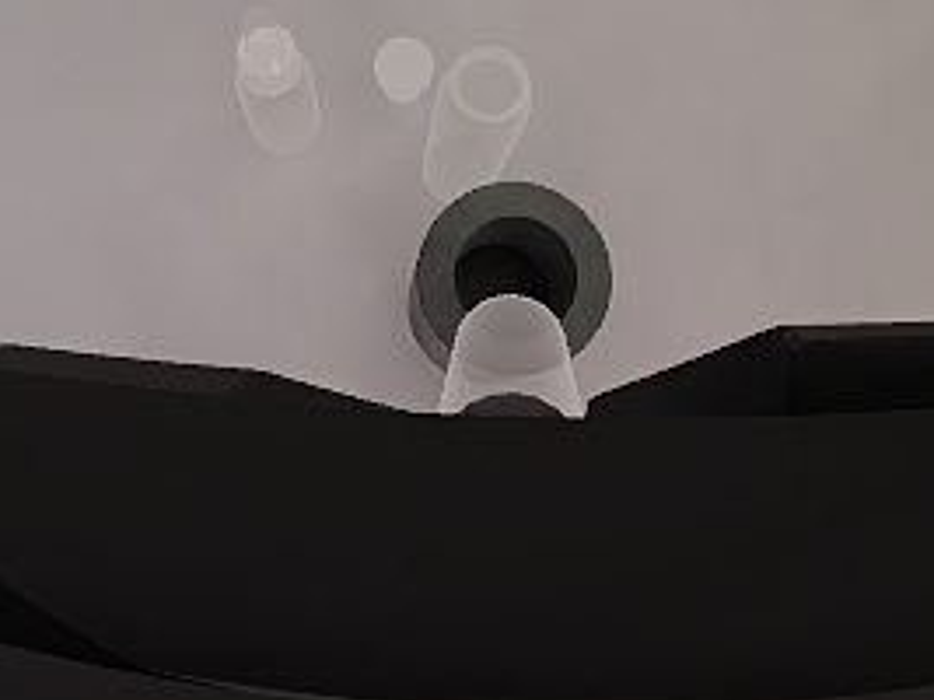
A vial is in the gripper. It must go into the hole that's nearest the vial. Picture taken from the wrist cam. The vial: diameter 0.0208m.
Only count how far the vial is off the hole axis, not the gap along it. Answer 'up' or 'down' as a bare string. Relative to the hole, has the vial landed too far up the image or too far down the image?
down

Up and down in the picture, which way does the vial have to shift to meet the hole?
Up

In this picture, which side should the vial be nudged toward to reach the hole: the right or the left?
It should be nudged toward the right.

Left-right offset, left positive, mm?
1.8 mm

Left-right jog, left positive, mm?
-1.8 mm

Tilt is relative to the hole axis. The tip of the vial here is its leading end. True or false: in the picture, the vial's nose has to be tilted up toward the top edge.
False

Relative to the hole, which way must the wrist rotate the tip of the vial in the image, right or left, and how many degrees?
Left, 8 degrees
